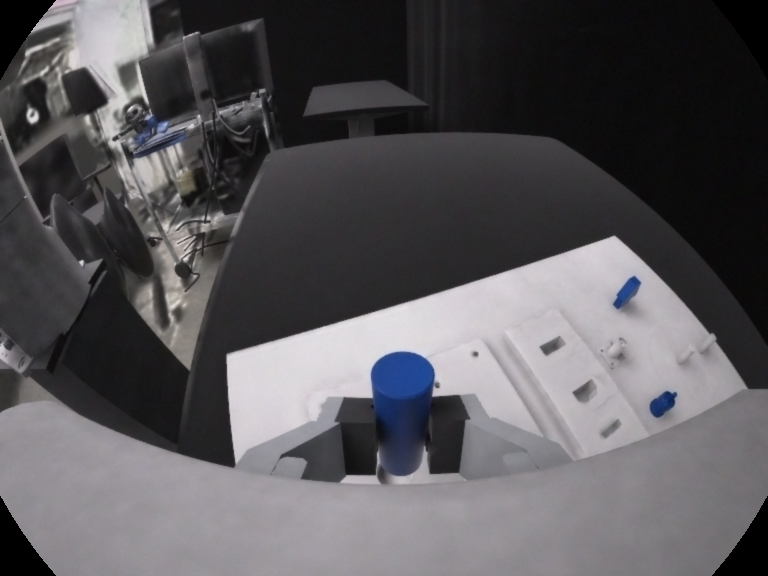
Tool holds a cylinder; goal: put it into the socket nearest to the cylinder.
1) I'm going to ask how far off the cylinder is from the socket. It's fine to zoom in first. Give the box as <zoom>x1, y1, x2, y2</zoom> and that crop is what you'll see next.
<zoom>320, 350, 470, 500</zoom>
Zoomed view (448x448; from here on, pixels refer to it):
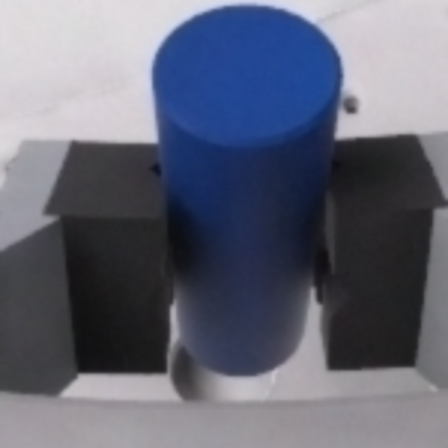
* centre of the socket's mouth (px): (222, 365)
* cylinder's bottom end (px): (241, 322)
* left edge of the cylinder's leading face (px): (177, 322)
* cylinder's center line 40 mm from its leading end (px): (246, 133)
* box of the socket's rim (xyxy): [170, 316, 275, 415]
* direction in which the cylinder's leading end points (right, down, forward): [0.03, 0.84, 0.54]
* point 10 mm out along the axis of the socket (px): (222, 355)
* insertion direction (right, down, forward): [0.04, 0.70, 0.72]
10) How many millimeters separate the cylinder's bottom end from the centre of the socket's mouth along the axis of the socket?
Can't tell exactly when looking along the axis: about 24 to 40 mm. A look from the side would help.
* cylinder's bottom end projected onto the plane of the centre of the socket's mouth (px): (238, 365)
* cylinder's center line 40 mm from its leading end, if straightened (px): (248, 225)
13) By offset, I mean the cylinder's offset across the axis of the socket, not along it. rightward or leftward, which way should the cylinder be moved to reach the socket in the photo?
leftward
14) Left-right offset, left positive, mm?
-2 mm
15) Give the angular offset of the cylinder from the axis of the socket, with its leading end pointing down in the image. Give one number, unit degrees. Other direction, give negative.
13
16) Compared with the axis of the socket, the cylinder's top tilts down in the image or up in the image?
up
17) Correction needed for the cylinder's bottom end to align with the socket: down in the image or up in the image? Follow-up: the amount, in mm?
0 mm
